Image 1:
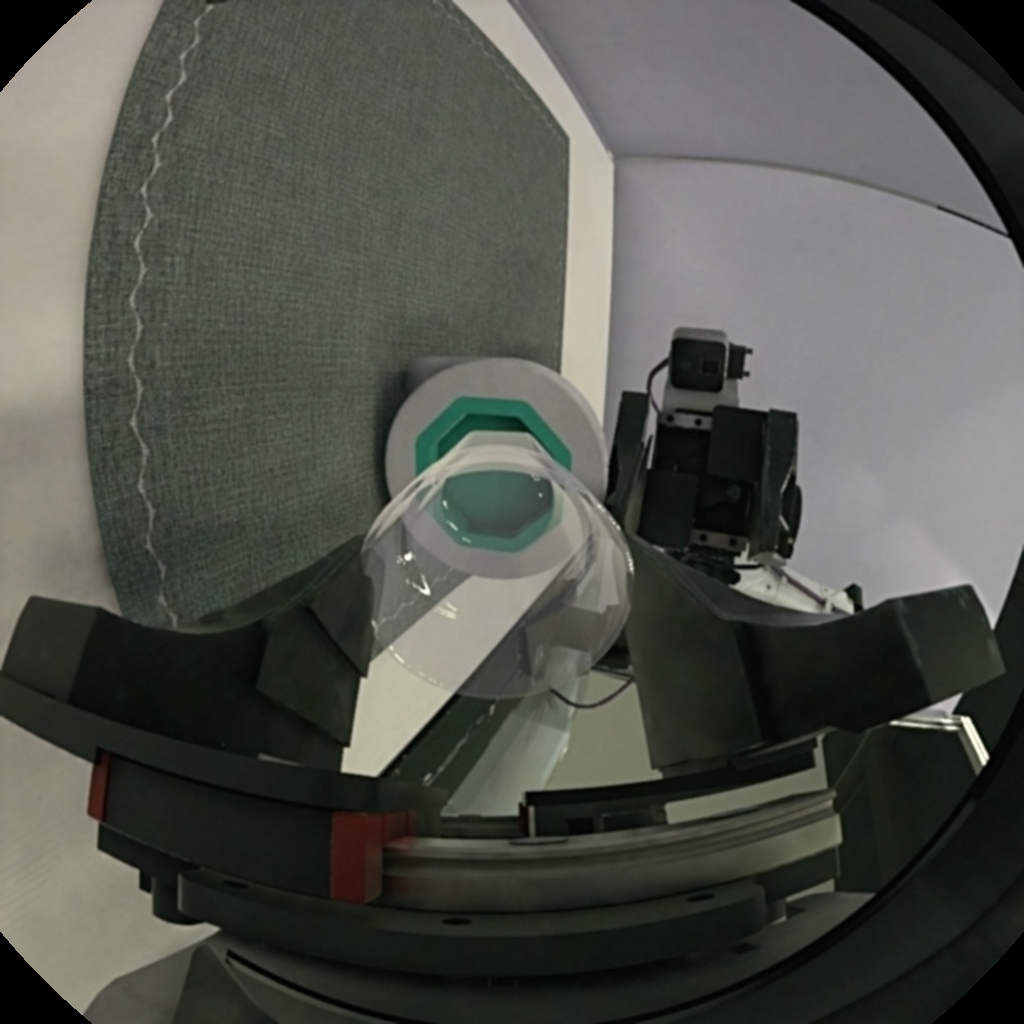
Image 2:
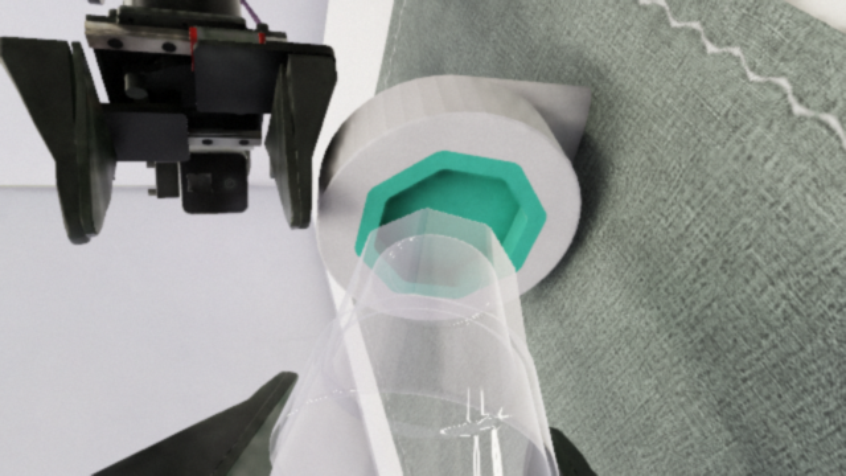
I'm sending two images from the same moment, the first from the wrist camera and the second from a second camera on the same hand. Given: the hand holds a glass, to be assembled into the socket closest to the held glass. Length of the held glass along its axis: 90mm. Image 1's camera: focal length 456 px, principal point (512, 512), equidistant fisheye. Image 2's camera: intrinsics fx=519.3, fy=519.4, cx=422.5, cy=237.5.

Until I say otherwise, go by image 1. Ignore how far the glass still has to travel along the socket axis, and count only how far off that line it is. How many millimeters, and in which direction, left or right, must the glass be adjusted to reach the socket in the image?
11 mm, left
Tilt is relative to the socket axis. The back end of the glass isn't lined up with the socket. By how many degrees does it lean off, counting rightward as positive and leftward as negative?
+13°
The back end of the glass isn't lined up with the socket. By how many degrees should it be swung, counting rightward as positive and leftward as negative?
-13°
